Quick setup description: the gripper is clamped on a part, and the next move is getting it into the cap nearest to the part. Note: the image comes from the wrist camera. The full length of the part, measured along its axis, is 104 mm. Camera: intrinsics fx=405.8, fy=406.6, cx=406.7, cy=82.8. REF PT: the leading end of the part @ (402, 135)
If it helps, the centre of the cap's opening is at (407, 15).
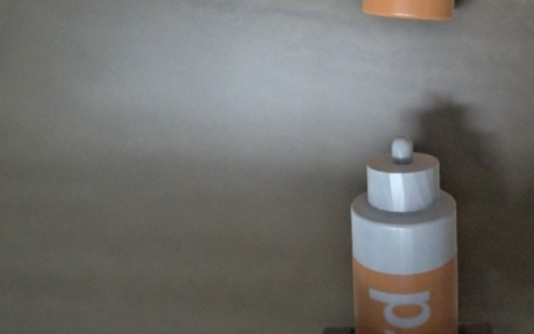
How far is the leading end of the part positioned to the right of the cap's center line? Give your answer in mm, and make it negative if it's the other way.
0.6

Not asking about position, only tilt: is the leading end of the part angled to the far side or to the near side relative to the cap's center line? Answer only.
far side

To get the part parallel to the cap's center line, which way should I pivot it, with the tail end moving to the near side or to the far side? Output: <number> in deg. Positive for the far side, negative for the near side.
7.6

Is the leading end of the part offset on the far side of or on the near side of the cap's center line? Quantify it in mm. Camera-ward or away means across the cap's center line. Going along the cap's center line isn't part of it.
Hard to tell from this view: somewhere between 11.0 mm to the near side and 0.0 mm. A closer look or another angle would help.

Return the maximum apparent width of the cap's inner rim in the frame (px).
77

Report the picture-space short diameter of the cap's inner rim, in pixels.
5

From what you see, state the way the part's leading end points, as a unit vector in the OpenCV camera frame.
[-0.02, -0.99, -0.10]

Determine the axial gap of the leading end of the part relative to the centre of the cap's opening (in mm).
20.0

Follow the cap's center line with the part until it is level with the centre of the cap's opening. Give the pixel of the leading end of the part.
(411, 19)

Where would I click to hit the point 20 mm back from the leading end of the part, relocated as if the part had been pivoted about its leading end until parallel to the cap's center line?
(394, 238)
